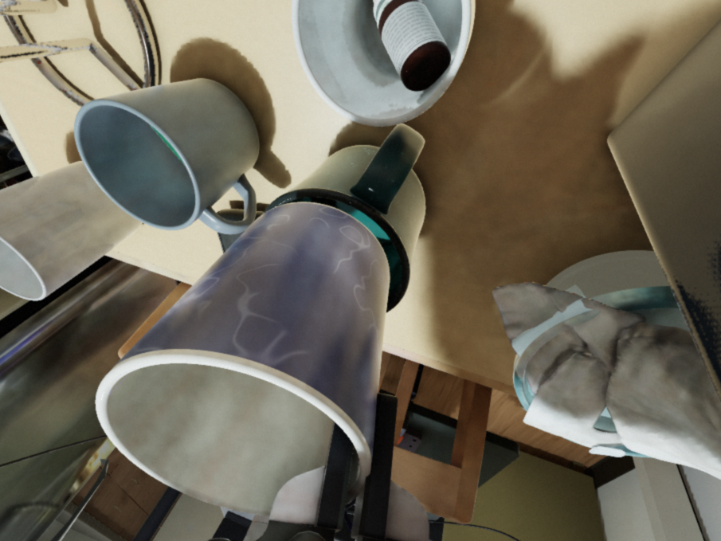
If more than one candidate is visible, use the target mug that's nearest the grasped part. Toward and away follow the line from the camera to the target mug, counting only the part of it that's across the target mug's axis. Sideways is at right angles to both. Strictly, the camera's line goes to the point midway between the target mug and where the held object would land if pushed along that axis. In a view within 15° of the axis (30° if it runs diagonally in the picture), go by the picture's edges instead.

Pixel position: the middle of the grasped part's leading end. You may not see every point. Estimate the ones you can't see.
[315, 272]

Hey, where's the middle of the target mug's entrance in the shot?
[330, 264]

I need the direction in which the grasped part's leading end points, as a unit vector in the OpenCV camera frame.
[0.12, -0.55, 0.82]

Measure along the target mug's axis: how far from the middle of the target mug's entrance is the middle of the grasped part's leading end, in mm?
41 mm

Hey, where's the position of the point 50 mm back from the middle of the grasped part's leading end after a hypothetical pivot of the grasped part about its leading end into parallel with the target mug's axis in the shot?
[265, 349]

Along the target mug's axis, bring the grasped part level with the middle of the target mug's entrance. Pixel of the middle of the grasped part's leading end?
[343, 229]

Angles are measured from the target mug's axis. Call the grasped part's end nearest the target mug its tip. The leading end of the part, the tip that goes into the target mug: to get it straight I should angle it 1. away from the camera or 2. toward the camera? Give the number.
2

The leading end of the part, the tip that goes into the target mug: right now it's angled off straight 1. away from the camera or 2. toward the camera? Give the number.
1

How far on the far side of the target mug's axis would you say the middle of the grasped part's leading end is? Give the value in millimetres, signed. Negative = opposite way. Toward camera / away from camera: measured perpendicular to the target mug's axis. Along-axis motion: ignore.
-30

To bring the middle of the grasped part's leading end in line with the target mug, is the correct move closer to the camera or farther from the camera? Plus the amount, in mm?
Farther, 30 mm

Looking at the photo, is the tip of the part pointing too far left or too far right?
It's pointing too far left.
